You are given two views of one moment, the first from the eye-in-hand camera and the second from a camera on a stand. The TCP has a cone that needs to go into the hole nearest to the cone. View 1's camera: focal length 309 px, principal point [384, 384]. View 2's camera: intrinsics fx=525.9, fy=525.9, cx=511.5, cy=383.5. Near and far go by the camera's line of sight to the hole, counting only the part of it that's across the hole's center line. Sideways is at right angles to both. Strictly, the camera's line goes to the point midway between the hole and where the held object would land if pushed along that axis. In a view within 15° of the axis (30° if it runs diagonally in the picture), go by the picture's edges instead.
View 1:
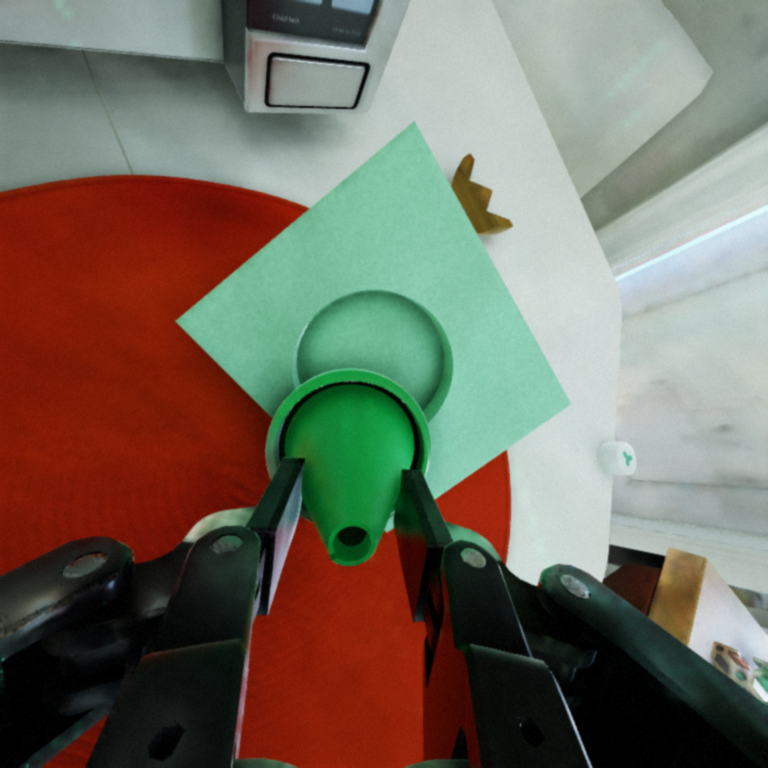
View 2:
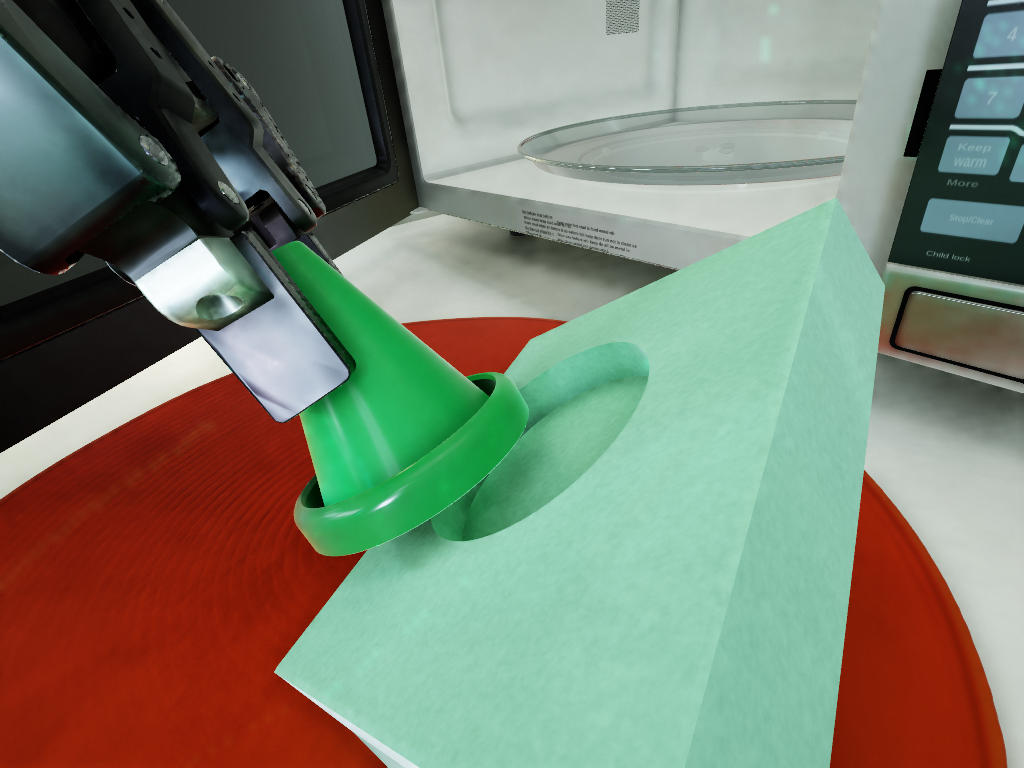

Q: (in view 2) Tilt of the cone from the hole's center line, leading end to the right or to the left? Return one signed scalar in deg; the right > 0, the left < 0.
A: -10

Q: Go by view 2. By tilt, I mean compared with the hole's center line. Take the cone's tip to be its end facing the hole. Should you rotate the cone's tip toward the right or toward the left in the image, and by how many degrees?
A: Toward the right, 10°

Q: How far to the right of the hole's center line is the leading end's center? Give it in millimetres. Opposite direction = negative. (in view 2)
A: -29

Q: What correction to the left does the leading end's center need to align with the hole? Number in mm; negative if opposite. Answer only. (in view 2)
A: -29

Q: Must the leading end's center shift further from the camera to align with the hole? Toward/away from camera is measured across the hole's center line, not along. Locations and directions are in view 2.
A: no

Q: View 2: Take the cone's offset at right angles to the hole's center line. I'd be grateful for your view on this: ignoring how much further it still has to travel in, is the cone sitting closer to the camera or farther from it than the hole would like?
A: farther
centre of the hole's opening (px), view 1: [375, 373]
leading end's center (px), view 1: [350, 445]
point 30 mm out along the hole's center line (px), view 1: [383, 396]
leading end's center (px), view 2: [422, 467]
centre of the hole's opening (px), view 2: [532, 431]
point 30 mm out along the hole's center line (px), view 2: [460, 348]
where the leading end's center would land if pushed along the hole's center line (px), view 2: [443, 488]
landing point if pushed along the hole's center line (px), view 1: [350, 436]

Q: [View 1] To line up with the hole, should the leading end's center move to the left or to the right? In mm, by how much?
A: right, 16 mm

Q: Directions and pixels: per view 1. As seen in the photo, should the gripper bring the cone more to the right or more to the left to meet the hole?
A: It should bring it more to the right.
